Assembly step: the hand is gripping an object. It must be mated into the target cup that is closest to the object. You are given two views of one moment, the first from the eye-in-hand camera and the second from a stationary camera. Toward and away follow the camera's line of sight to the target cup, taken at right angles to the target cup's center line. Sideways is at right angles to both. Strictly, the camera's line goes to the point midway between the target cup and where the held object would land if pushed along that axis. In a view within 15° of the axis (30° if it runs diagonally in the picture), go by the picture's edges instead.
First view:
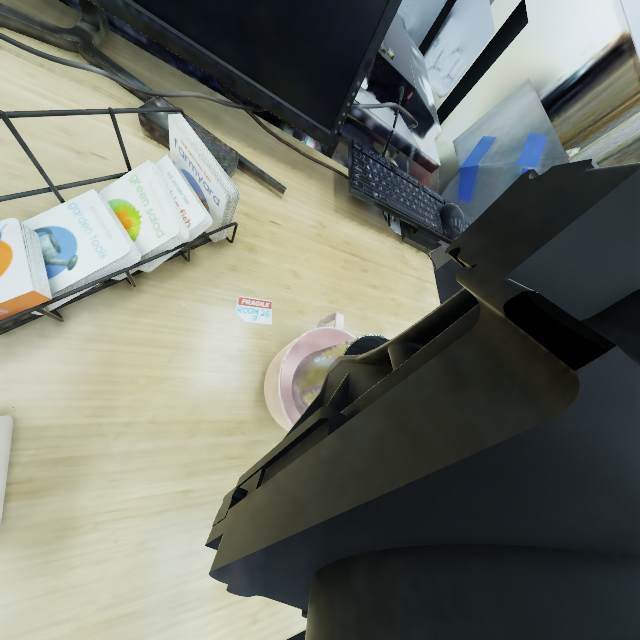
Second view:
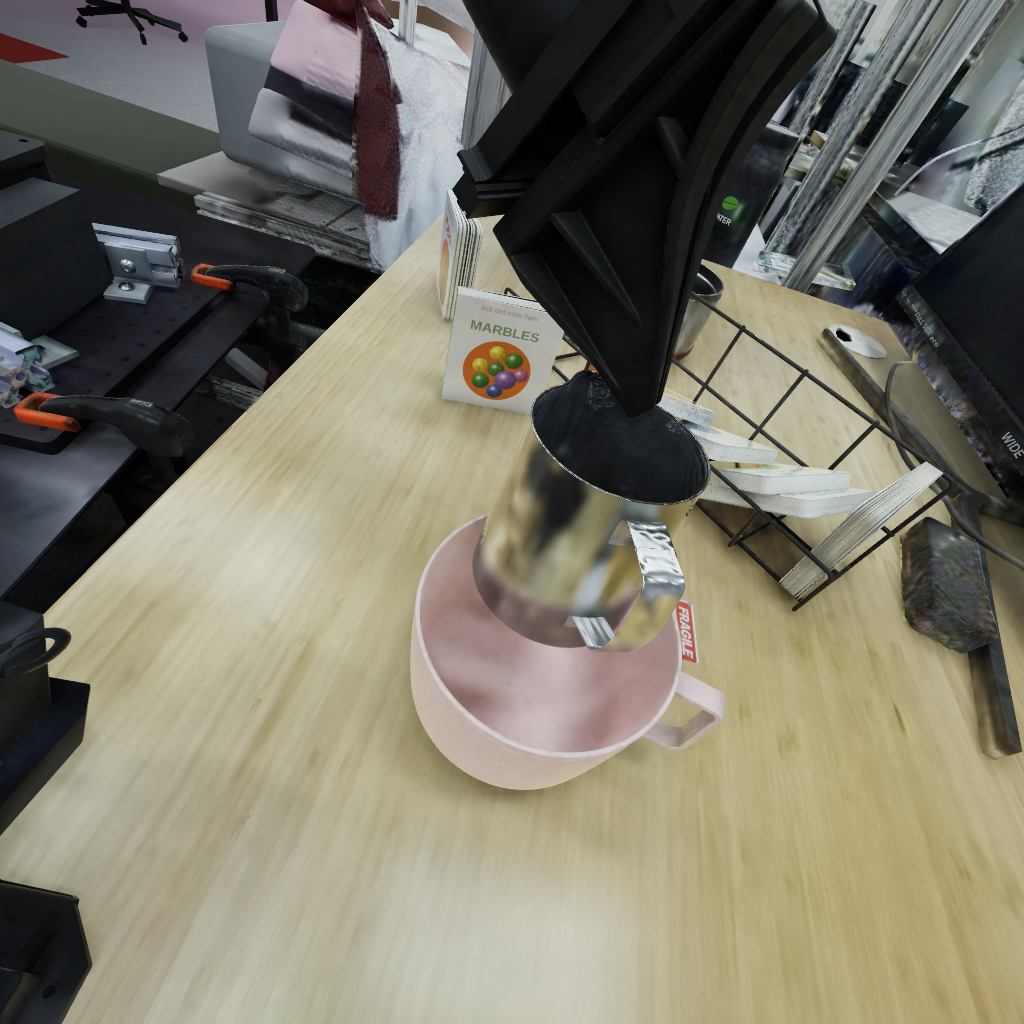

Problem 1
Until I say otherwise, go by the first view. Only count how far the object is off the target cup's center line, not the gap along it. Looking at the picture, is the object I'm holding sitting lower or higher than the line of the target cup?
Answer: lower
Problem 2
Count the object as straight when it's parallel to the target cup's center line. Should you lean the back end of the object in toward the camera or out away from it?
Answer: away
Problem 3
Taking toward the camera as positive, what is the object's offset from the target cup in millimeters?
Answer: 14.3 mm
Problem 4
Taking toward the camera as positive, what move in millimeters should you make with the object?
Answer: -14.3 mm
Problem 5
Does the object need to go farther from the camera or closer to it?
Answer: Farther from the camera, by 14.3 mm.
